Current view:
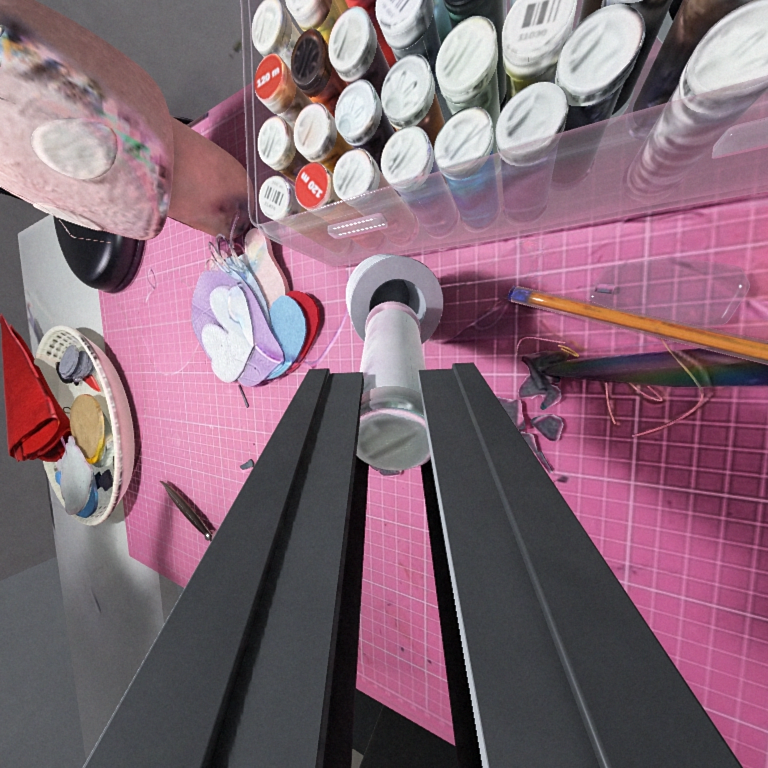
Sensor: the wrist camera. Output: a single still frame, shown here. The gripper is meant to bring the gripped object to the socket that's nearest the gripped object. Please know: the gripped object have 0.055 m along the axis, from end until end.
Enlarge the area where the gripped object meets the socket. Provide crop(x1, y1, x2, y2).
crop(340, 220, 590, 470)
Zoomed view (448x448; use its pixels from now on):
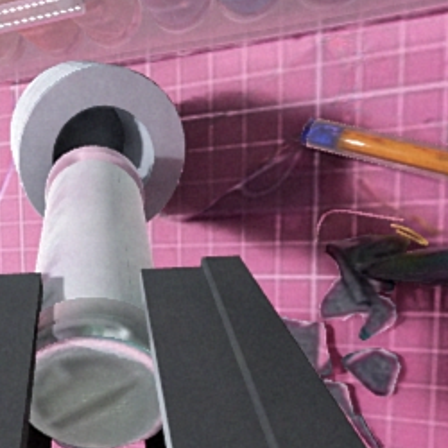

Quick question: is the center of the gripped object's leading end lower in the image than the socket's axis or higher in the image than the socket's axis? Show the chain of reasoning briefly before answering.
Leading end at [94, 191], socket at [103, 159]
Gap along the axis ≈ 4.5 mm
Pushed straight in, it lands at [90, 186]
Its miss has a component of 25.6 px down in the image
Scale that way ≈ 4.75 px/mm
Offset = 25.6 / 4.75 = 5.4 mm
Answer: lower

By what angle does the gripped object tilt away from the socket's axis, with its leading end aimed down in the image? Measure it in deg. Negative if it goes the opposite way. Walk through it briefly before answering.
Leading end at [94, 191]
50 mm back along its center line: [91, 357]
If it were straight, that would be at [180, 306]
The difference has a component of 50.2 px down in the image
At about 7.2 px/mm, that's 50.2 / 7.2 = 7.0 mm
Its tail end leans asin(7.0 / 50) = 8° that way, so its leading end points up in the image
Answer: -8

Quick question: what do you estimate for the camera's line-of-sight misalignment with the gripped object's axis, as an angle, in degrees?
23°

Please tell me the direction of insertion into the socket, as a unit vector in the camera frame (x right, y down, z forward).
[-0.17, -0.45, 0.88]

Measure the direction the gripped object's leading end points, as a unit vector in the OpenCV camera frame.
[0.03, -0.57, 0.82]

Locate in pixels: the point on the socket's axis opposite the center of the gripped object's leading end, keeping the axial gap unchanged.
[108, 164]

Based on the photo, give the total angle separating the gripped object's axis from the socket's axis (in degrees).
14°
